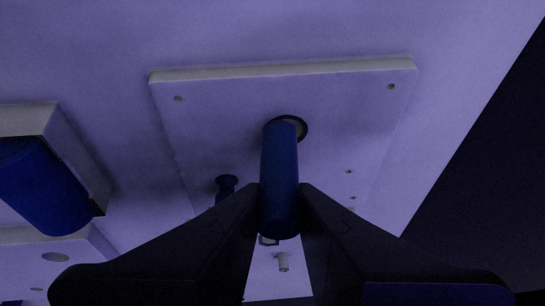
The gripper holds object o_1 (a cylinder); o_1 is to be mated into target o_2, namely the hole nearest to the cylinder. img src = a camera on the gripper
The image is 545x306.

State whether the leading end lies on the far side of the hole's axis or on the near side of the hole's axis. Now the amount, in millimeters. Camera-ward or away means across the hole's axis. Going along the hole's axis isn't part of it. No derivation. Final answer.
Near side, 5.4 mm
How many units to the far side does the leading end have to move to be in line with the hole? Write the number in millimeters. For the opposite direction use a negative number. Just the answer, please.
5.4
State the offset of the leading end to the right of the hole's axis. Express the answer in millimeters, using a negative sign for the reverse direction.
-2.8
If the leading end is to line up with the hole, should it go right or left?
Right
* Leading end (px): (279, 131)
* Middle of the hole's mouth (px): (285, 131)
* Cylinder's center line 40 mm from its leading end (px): (278, 207)
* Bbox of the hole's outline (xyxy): [267, 118, 302, 143]
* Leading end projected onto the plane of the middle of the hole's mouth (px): (278, 124)
